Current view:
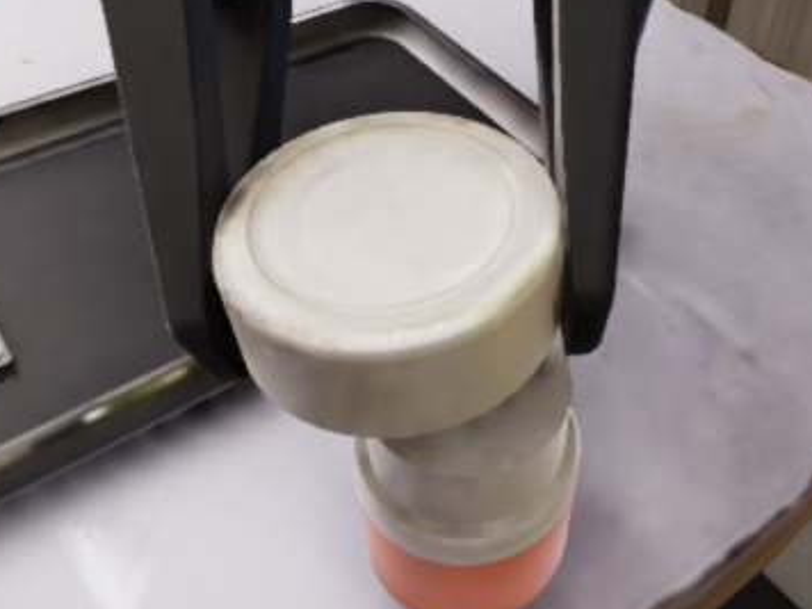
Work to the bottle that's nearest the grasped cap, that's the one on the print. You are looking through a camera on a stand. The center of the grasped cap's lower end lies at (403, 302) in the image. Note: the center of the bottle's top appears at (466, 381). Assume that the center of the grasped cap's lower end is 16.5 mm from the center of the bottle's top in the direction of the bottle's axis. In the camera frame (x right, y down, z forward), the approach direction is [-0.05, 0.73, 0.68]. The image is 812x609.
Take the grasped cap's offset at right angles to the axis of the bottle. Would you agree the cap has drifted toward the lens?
Yes
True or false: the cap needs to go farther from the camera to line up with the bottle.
True
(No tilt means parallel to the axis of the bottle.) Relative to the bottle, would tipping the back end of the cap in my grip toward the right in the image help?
Yes
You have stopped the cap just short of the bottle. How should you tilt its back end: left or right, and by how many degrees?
Right, 3°
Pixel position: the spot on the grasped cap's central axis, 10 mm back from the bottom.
(392, 228)
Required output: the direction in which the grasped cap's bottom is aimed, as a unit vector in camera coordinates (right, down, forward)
[0.01, 0.74, 0.68]
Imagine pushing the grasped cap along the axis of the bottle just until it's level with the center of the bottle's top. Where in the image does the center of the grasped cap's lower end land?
(408, 403)
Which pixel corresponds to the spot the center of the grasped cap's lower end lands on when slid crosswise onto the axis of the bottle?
(468, 281)
